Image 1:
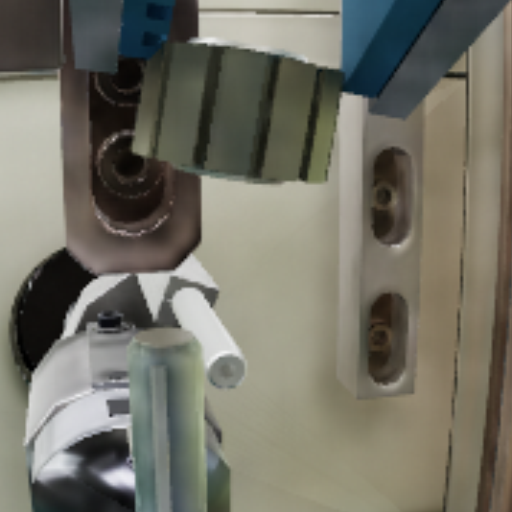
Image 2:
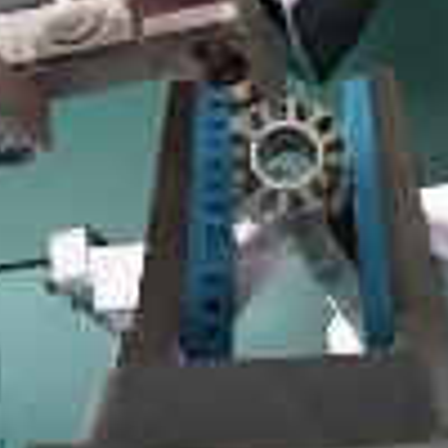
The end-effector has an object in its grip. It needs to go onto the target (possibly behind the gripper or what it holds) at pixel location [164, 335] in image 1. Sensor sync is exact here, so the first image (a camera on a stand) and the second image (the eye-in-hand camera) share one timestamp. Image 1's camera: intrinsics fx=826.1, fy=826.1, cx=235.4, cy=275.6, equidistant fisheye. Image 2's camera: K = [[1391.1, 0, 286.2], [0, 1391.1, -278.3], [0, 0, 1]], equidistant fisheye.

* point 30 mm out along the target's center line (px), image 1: (157, 19)
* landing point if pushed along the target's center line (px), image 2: (311, 211)
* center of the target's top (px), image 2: (272, 189)
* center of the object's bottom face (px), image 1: (227, 174)
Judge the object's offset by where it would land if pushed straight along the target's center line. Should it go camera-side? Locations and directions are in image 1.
No.
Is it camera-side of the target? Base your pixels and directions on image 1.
Yes.
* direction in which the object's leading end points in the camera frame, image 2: [0.04, 0.61, 0.79]
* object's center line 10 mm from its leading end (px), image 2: (287, 157)
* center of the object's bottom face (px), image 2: (289, 180)
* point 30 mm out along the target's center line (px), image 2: (225, 124)
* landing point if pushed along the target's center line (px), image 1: (229, 346)
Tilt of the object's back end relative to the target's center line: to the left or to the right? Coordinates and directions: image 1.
right
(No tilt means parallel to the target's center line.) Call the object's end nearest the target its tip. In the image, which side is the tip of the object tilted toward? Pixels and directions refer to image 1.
Left
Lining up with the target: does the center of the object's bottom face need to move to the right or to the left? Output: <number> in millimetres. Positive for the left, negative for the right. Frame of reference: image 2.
6.1
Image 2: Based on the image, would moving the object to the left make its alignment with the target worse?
No
